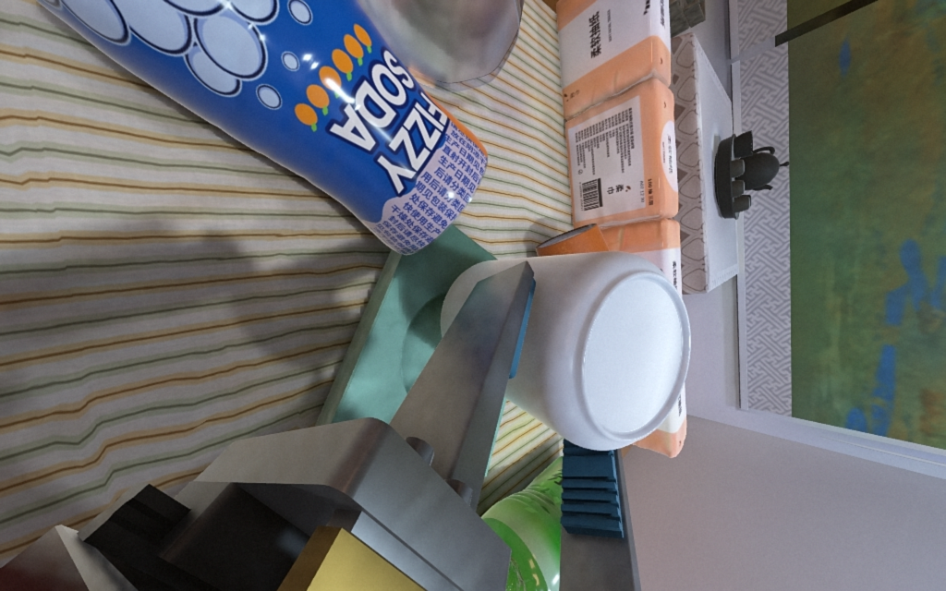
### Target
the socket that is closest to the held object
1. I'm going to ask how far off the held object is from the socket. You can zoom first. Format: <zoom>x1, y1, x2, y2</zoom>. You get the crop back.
<zoom>350, 130, 740, 520</zoom>
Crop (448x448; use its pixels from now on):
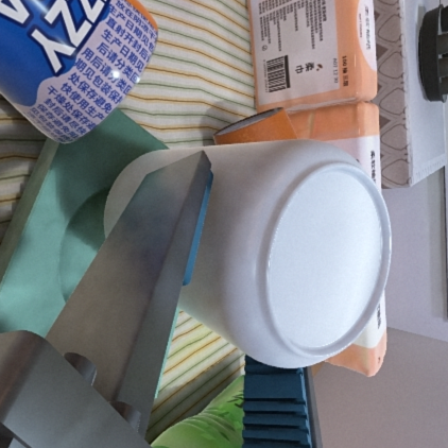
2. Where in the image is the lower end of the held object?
[166, 216]
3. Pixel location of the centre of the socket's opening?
[123, 255]
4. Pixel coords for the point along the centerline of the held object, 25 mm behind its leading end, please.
[192, 223]
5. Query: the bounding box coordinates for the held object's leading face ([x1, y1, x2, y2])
[103, 149, 219, 282]
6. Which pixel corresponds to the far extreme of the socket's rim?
[171, 260]
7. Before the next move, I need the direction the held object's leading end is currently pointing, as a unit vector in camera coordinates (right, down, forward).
[-0.44, -0.06, 0.89]
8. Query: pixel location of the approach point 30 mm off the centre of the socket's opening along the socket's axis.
[163, 265]
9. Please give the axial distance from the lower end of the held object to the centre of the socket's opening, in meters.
0.011 m
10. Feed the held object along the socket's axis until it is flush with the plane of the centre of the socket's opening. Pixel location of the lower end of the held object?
[153, 215]
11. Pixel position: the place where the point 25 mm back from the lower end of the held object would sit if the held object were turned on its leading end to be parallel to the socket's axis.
[202, 219]
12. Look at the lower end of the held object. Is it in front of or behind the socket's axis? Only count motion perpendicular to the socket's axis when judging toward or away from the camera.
Behind
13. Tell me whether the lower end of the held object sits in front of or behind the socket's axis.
Behind
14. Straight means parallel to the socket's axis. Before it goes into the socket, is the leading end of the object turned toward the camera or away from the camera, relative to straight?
away
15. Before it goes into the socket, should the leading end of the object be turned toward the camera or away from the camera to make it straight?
toward
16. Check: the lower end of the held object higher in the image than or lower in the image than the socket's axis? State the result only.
Higher
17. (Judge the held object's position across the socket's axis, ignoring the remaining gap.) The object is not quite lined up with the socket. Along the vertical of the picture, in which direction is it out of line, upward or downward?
Upward
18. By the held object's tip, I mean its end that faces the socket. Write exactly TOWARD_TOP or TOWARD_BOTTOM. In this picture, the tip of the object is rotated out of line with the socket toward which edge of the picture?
TOWARD_TOP
